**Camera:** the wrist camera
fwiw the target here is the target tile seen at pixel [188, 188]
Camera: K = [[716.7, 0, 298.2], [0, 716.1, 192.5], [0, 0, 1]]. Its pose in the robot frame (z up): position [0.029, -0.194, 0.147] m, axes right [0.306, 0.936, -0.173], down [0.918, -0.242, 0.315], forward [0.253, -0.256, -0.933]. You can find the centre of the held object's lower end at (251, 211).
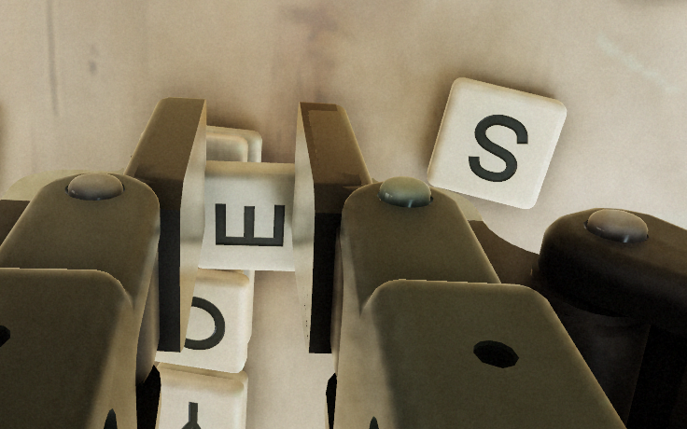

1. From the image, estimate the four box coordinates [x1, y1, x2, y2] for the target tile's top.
[136, 130, 243, 244]
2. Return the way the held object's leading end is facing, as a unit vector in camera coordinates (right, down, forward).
[-0.02, -0.51, 0.86]
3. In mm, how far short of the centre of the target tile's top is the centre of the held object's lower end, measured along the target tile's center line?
5.8 mm
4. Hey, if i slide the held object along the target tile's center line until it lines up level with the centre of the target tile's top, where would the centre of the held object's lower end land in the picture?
(259, 200)
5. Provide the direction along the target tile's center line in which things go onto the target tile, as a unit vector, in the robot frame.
[0.00, 0.00, -1.00]
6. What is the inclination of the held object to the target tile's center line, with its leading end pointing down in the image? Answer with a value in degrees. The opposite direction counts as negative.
-12
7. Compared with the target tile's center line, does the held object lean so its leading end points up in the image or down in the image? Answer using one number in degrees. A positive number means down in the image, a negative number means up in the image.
-12
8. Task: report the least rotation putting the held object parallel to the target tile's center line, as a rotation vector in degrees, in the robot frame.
[7, -15, 0]
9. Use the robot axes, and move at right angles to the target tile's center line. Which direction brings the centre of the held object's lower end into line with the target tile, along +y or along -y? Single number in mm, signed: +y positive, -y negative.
-11.8
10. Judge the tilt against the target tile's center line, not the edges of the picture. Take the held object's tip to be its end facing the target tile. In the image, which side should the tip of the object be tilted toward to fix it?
Right
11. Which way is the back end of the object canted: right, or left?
It's canted right.
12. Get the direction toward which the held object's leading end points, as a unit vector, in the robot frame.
[-0.25, -0.12, -0.96]
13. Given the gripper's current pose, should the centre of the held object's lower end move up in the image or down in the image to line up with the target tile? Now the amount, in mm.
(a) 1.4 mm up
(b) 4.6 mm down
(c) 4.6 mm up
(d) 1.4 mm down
a
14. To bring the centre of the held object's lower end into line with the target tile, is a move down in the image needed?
no
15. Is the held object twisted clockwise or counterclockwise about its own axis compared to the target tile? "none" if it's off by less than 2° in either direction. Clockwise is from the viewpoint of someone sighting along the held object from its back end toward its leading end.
none
